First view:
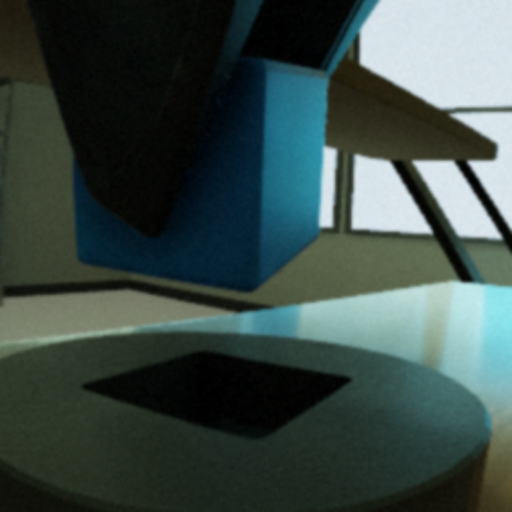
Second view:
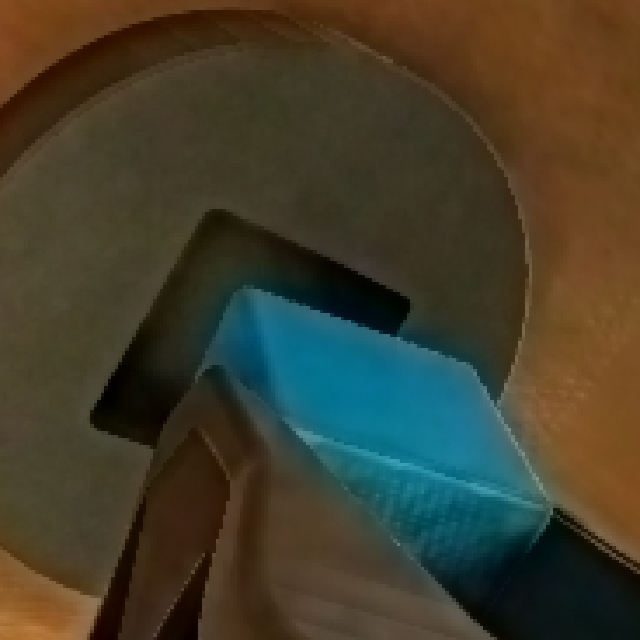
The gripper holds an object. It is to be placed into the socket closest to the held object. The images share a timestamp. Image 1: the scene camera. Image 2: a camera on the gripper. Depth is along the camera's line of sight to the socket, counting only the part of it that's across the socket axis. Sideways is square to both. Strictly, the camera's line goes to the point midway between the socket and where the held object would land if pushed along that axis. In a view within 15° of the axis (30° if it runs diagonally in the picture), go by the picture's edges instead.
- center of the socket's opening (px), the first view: (223, 384)
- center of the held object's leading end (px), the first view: (205, 251)
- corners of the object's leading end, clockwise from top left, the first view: (72, 265), (175, 221), (321, 240), (254, 298)
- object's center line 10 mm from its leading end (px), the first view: (206, 187)
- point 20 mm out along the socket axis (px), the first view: (227, 262)
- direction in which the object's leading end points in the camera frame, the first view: [-0.05, 0.96, 0.28]
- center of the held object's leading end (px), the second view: (308, 427)
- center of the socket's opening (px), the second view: (255, 361)
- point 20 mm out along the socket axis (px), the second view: (314, 442)
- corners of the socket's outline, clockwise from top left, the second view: (210, 203), (416, 301), (292, 493), (84, 425)
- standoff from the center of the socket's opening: 22 mm
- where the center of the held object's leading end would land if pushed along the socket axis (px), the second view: (244, 340)
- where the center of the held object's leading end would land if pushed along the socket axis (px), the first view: (201, 386)
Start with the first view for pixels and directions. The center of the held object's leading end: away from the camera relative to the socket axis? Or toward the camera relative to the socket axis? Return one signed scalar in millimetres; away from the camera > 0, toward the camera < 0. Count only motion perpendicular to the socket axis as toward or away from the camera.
-1
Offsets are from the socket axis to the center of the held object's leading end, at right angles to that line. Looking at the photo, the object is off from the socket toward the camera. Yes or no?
Yes
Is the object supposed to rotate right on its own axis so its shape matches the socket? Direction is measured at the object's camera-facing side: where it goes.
no
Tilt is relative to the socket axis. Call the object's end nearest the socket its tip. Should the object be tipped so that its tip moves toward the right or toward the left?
Its tip should move toward the left.
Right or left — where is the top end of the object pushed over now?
It is pushed over to the left.
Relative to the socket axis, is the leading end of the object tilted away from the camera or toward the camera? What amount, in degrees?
13° away
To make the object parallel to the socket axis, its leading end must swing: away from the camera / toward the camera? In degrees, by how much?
13° toward
